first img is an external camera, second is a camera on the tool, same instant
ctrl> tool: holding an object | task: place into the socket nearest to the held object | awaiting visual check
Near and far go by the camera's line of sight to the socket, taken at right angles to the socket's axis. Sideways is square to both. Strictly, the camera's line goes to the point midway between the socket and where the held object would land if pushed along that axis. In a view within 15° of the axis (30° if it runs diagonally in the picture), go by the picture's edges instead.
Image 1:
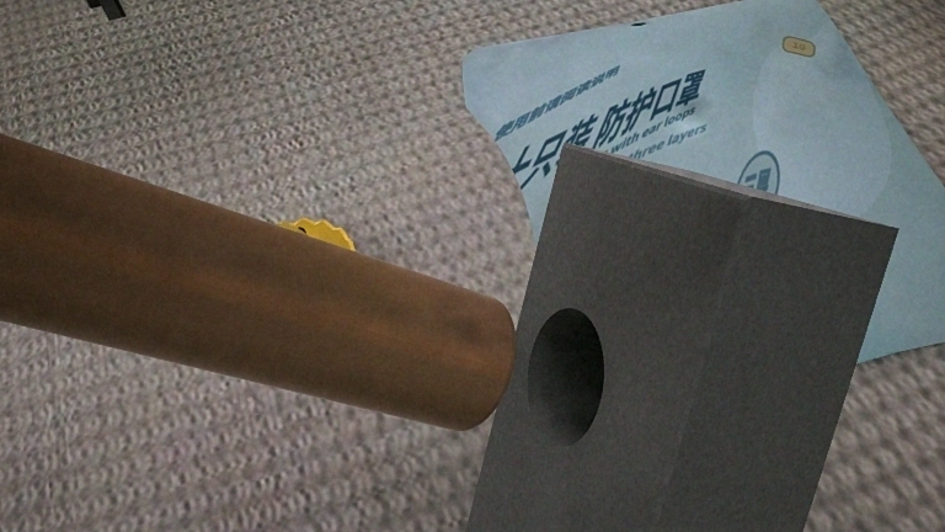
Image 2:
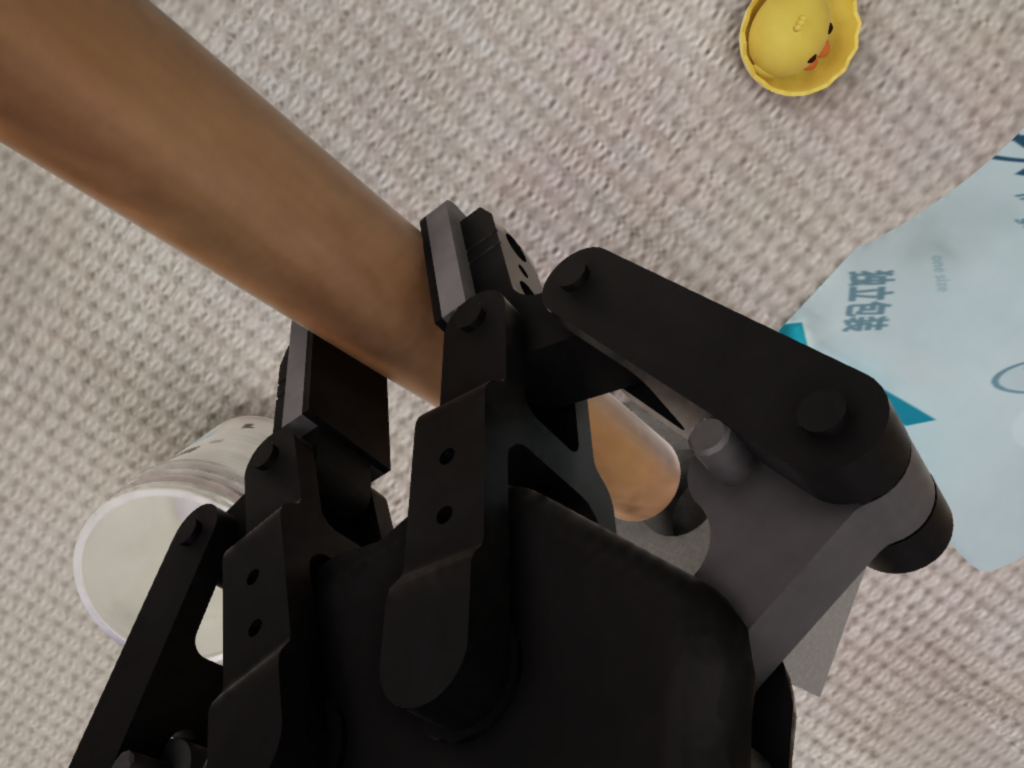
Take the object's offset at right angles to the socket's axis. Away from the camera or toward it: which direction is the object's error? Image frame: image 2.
Toward the camera.

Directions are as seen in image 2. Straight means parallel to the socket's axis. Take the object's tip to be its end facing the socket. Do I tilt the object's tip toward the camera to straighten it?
Yes.

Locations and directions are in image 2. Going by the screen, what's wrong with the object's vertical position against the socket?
It's low

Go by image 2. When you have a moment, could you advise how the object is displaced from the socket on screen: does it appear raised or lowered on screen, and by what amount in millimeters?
Lowered, 3.6 mm

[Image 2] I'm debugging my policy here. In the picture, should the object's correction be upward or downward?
Upward
